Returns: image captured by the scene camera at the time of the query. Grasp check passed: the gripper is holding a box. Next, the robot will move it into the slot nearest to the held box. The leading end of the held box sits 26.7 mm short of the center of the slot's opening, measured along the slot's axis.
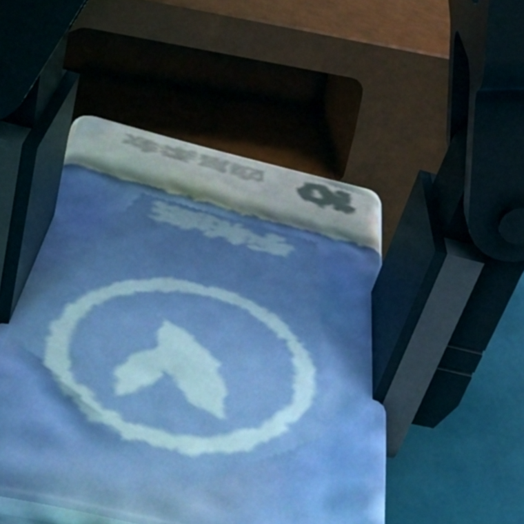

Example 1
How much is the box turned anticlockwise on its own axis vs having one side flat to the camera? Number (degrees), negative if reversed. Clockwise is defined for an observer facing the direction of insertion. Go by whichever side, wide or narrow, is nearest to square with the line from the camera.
-4
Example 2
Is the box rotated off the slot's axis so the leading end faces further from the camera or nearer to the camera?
Further
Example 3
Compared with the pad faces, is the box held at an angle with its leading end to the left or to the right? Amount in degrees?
0 degrees
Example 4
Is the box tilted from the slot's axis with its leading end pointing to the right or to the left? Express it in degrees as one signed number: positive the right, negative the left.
12
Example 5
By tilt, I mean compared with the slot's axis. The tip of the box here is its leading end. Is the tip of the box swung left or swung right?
It's swung right.
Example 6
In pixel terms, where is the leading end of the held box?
(228, 197)
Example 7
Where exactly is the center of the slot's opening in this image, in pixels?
(215, 111)
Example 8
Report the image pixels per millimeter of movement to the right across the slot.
5.2
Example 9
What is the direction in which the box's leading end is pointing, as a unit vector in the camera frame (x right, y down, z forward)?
[-0.05, -0.63, 0.77]
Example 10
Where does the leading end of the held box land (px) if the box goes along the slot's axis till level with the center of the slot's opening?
(215, 112)
